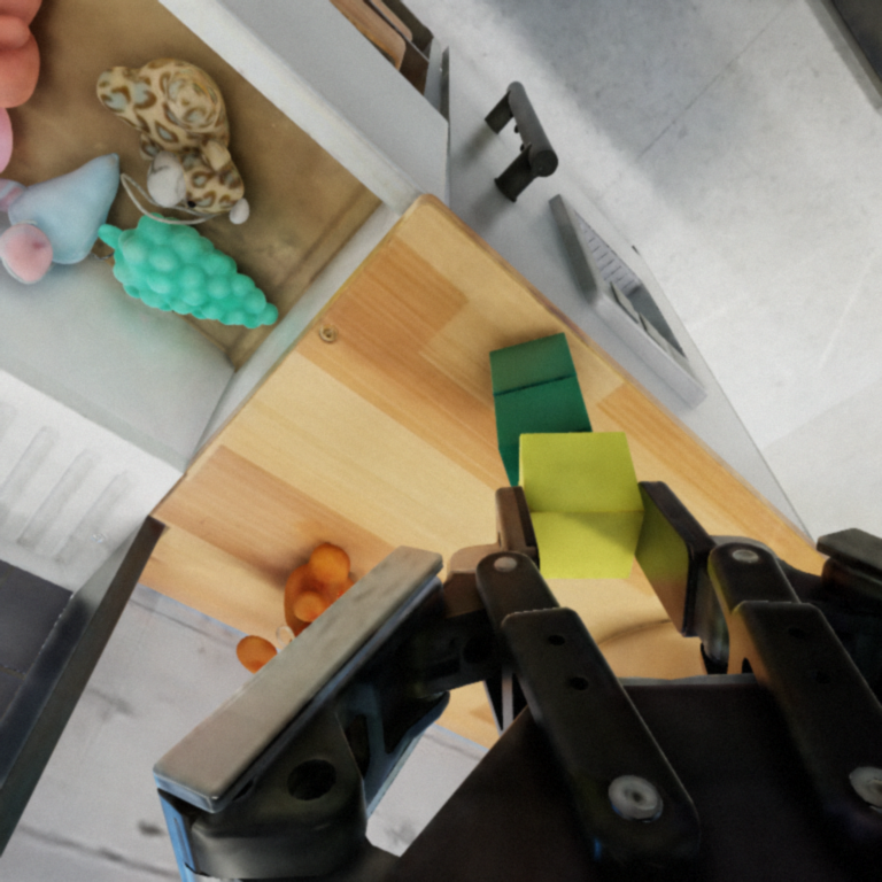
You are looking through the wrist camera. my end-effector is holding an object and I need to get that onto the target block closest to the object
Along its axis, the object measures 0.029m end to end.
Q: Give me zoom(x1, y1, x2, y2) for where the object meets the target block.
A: zoom(370, 280, 680, 590)
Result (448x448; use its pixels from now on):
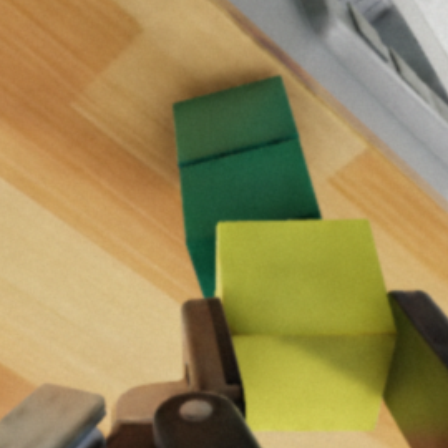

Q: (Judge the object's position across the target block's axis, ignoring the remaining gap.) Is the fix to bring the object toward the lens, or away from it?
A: Away from the lens, 9.4 mm.

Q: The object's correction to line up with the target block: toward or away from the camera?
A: Away

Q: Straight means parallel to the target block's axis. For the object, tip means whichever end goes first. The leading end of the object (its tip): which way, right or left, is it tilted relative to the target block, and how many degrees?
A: Right, 3°

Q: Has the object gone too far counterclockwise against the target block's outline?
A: No

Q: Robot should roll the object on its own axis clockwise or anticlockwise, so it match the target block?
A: anticlockwise

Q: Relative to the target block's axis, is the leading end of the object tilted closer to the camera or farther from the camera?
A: closer

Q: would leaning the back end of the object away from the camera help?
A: no

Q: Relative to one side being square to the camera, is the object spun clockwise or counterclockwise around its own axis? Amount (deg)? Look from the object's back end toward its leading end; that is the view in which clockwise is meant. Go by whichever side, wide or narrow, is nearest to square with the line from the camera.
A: 10° clockwise

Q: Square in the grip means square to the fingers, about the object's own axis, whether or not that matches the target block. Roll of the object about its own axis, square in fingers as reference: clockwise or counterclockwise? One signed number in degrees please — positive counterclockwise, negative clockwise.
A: +1
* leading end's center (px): [287, 270]
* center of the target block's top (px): [265, 278]
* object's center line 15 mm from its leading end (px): [295, 326]
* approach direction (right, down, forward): [0.01, -0.62, 0.79]
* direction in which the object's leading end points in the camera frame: [0.04, -0.69, 0.73]
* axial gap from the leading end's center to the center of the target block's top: 9.4 mm
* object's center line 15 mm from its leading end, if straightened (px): [298, 321]
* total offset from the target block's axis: 10.5 mm
